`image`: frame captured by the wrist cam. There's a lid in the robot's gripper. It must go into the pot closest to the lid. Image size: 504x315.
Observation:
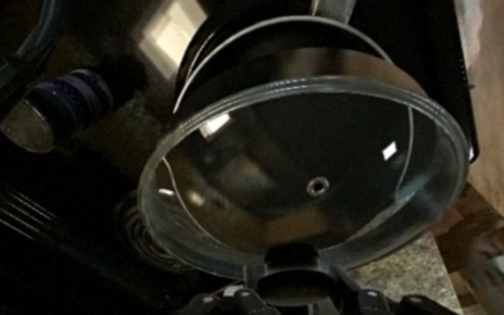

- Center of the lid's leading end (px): (285, 199)
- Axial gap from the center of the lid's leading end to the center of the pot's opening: 36 mm
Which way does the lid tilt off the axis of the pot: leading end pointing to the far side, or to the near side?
Near side
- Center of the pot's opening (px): (282, 177)
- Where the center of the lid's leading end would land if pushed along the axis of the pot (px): (283, 177)
